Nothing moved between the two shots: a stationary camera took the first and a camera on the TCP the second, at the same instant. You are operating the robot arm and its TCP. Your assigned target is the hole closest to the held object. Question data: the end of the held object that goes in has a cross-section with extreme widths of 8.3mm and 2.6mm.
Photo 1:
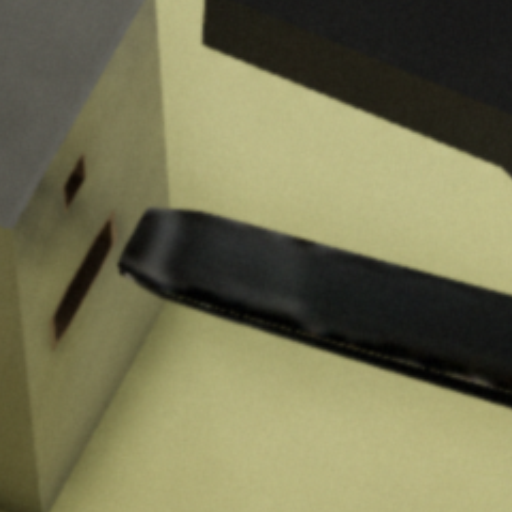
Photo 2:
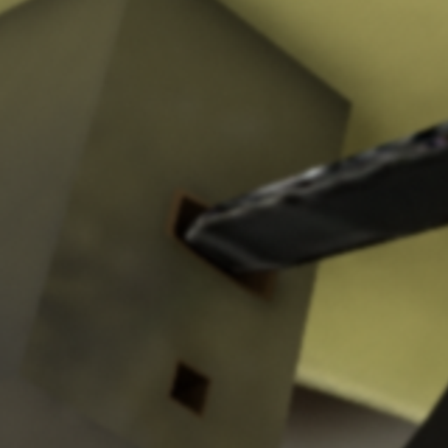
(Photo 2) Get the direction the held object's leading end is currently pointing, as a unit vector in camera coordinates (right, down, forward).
[-0.80, 0.25, 0.55]

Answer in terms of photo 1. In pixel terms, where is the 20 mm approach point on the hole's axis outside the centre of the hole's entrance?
[313, 365]

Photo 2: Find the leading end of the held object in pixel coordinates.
[215, 248]

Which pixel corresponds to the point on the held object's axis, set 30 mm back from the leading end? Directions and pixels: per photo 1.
[479, 341]

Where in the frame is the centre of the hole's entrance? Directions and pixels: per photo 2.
[223, 245]

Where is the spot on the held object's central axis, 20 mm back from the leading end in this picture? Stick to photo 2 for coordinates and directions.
[391, 193]

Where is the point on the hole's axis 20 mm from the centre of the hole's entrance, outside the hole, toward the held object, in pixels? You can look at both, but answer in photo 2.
[402, 168]

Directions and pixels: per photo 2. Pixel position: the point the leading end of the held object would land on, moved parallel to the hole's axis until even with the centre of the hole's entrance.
[188, 259]

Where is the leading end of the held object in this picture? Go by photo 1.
[133, 240]

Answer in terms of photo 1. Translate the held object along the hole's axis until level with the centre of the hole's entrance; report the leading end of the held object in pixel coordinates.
[98, 227]

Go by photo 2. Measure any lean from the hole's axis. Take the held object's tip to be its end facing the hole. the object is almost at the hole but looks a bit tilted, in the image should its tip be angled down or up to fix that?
its tip should be angled down.

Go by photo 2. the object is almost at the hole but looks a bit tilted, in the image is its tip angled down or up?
its tip is angled up.

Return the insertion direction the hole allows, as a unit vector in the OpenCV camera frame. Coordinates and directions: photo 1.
[-0.93, -0.34, 0.11]

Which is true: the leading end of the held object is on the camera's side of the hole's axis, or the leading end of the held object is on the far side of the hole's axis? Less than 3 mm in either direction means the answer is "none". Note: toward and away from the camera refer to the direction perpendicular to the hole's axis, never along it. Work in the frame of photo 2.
camera's side

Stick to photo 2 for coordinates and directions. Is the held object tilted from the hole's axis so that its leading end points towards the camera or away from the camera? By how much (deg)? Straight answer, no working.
away, 5°

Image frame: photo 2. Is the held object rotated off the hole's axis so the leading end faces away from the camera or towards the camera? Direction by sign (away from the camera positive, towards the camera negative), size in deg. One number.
5

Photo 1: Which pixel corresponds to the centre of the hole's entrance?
[83, 280]
